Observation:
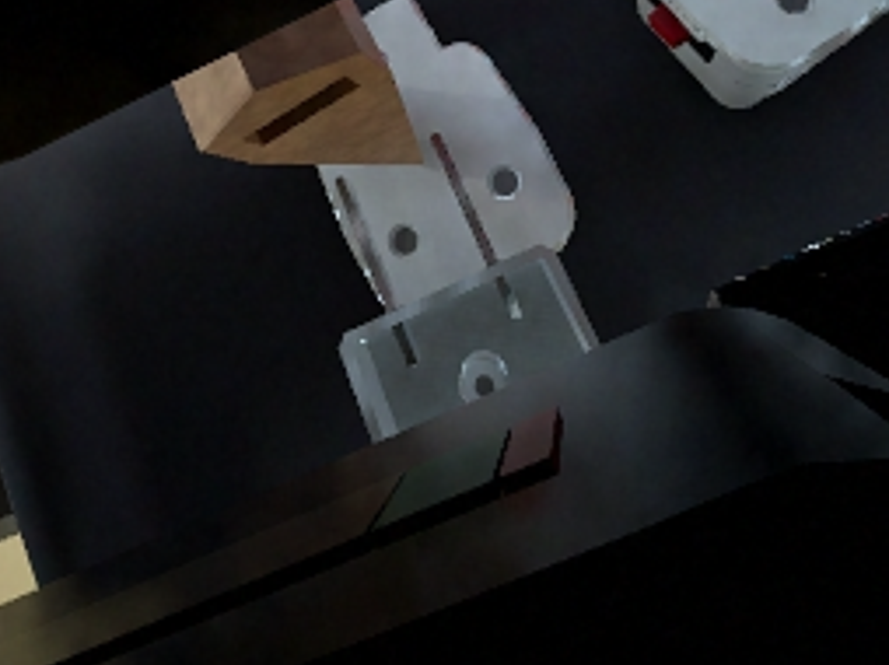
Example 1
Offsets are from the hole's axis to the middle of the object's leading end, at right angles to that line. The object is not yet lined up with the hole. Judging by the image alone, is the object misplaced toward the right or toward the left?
Toward the right

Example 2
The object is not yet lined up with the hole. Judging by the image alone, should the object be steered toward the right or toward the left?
Toward the left

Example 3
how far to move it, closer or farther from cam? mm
closer, 5.2 mm

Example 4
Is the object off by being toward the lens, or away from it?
Away from the lens, 5.2 mm.

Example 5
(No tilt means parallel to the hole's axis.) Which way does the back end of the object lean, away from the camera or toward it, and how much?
Away from the camera, 4 degrees.

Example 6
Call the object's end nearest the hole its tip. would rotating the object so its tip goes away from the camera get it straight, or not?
yes

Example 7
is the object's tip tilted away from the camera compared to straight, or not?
no

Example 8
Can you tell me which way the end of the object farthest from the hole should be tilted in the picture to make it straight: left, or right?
Right

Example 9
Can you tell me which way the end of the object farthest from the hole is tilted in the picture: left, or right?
Left

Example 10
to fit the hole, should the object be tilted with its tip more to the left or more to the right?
left
